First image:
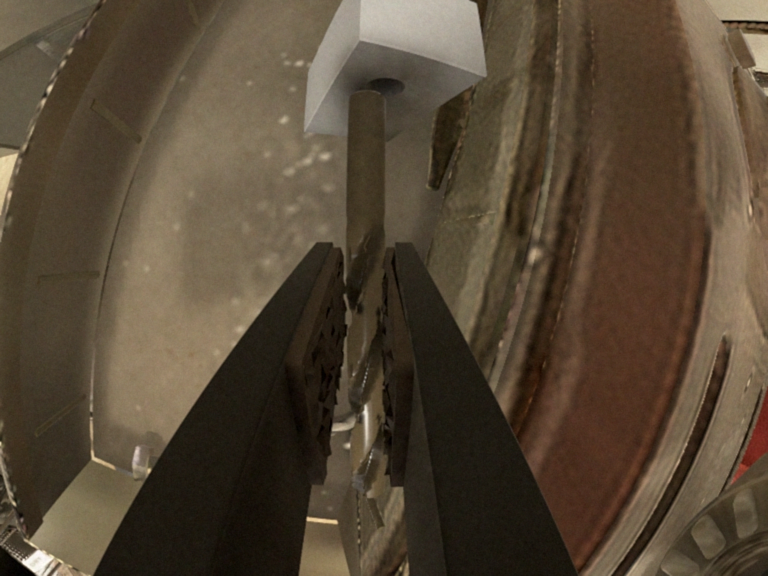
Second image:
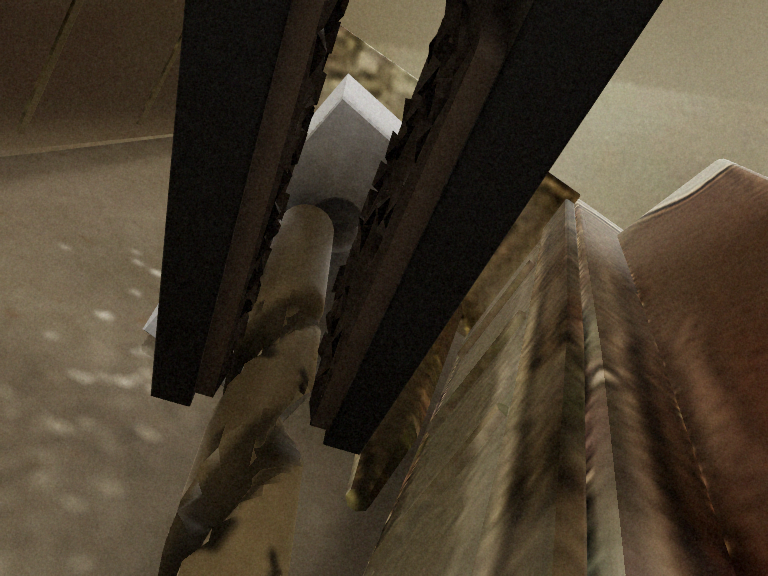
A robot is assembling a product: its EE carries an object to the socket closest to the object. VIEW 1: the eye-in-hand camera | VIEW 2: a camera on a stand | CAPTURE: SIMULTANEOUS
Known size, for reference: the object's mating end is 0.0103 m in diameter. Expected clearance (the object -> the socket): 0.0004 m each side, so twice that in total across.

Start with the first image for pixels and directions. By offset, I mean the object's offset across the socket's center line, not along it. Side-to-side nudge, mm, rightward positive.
5.1 mm

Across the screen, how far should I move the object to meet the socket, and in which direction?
5.1 mm to the right

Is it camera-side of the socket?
No.

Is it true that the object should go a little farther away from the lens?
No
